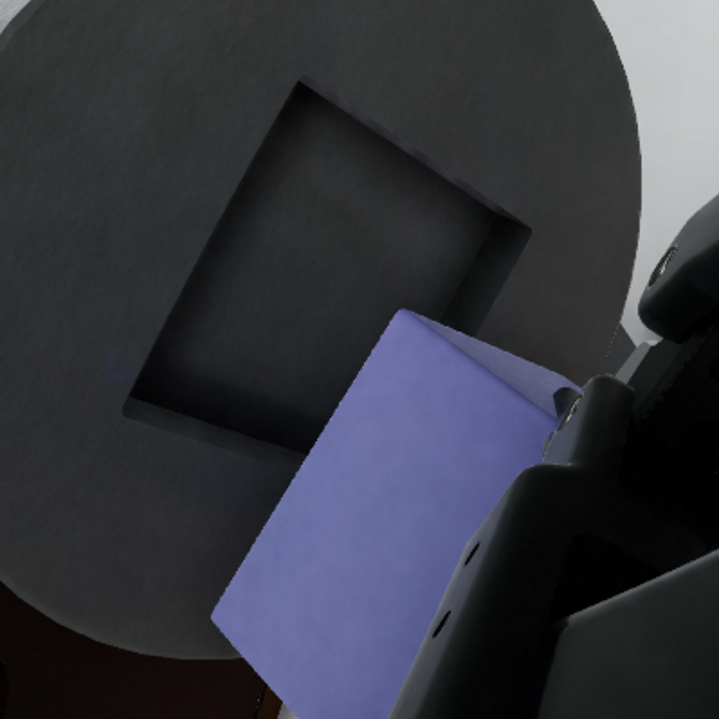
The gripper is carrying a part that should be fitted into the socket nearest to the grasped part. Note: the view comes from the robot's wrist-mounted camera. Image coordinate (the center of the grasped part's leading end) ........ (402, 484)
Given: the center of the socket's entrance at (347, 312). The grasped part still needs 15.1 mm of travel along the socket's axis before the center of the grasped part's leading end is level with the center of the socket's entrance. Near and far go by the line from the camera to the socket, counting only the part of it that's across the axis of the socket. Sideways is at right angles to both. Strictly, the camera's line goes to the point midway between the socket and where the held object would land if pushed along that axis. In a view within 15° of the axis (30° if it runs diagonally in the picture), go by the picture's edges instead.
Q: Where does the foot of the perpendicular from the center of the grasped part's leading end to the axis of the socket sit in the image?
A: (395, 346)

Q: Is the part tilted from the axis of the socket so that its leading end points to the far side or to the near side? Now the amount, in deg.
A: 14° to the near side

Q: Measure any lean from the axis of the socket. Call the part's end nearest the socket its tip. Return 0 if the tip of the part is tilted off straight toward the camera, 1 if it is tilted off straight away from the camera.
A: 0

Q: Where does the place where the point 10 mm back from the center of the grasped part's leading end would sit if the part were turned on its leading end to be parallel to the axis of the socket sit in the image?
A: (436, 513)

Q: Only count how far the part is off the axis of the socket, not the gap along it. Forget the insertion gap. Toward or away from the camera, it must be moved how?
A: Toward the camera

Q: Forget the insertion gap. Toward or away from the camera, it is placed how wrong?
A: Too far away from the camera

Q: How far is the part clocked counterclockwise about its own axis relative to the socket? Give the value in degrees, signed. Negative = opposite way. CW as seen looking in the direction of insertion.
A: 1

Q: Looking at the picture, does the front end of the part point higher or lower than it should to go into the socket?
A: higher

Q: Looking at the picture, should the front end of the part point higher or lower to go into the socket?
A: lower

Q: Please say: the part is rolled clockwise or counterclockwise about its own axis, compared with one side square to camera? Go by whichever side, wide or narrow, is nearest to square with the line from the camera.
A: counterclockwise

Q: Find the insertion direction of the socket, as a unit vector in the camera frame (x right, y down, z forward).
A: [-0.62, -0.34, 0.71]

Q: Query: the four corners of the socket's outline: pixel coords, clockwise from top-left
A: (302, 72), (534, 230), (385, 496), (119, 414)

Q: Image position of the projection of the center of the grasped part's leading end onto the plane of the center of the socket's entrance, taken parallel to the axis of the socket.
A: (357, 445)

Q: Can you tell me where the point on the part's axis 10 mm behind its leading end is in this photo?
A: (441, 518)

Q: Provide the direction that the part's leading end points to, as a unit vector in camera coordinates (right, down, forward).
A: [-0.70, -0.48, 0.52]
